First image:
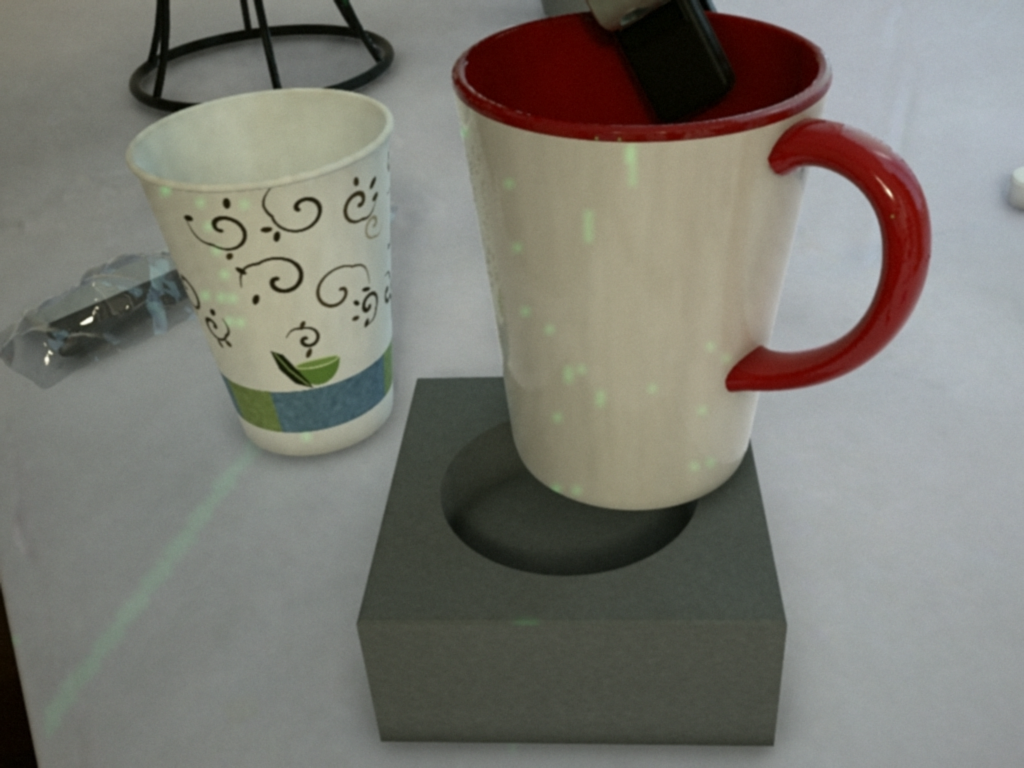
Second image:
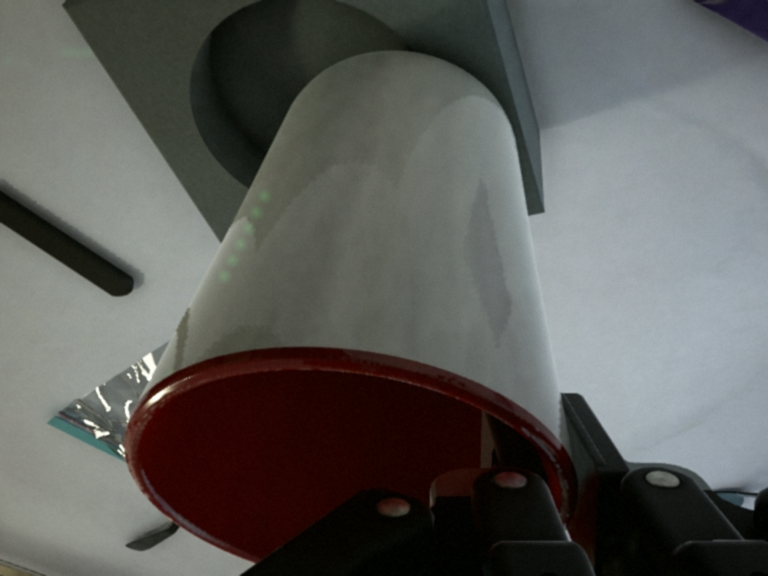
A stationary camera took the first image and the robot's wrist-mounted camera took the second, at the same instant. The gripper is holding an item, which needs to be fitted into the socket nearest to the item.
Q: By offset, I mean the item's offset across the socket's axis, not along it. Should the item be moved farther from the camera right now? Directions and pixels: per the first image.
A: No
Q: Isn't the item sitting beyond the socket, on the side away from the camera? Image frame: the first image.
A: Yes
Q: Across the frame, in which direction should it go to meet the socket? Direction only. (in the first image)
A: left
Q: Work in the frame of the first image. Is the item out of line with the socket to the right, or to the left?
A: right
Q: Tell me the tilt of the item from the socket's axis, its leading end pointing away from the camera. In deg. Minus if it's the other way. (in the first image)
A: 1
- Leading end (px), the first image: [629, 435]
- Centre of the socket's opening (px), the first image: [568, 484]
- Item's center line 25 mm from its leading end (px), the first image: [631, 363]
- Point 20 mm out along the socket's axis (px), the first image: [565, 425]
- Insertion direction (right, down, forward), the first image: [0.07, 0.83, 0.56]
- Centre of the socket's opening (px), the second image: [313, 117]
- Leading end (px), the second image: [398, 152]
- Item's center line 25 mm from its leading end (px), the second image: [390, 209]
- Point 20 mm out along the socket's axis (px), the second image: [300, 159]
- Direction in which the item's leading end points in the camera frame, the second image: [0.10, -0.73, 0.68]
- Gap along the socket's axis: 1.4 mm
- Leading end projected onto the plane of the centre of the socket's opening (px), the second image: [399, 149]
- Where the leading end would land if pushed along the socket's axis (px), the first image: [629, 439]
